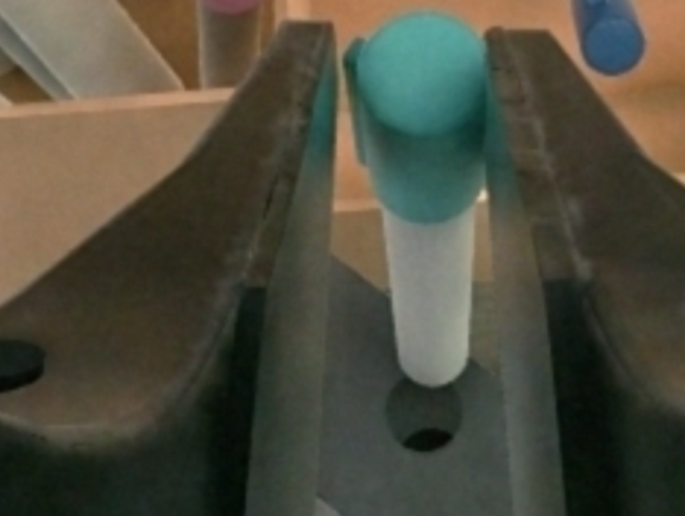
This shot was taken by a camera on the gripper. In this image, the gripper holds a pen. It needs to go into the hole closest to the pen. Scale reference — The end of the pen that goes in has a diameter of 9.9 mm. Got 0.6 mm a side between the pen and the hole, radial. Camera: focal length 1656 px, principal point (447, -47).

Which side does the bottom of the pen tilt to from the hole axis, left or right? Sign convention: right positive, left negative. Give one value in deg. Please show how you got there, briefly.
Bottom at (433, 352)
50 mm back along its center line: (430, 254)
If it were straight, that would be at (422, 243)
The difference has a component of 7.9 px right
At about 8.55 px/mm, that's 7.9 / 8.55 = 0.9 mm
Its rear end leans asin(0.9 / 50) = 1° that way, so its bottom points left
So: -1
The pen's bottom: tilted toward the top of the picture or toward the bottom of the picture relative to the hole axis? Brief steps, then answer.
Bottom at (433, 352)
50 mm back along its center line: (430, 254)
If it were straight, that would be at (422, 243)
The difference has a component of 11.1 px toward the bottom of the picture
At about 8.29 px/mm, that's 11.1 / 8.29 = 1.3 mm
Its rear end leans asin(1.3 / 50) = 1° that way, so its bottom points toward the top of the picture
So: up
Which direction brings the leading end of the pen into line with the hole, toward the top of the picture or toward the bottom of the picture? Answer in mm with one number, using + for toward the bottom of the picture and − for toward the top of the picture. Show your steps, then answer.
Bottom at (433, 352), hole at (423, 411)
Gap along the axis ≈ 2.3 mm
Pushed straight in, it lands at (433, 356)
Its miss has a component of 54.8 px toward the top of the picture
Scale that way ≈ 7.0 px/mm
Offset = 54.8 / 7.0 = 7.8 mm
So: +7.8
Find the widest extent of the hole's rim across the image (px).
80 px
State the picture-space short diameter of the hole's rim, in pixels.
78 px
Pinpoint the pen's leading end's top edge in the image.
(433, 317)
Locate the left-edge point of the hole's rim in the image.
(384, 411)
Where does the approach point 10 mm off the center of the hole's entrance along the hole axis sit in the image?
(421, 395)
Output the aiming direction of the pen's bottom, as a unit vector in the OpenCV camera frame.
[0.00, 0.44, 0.90]
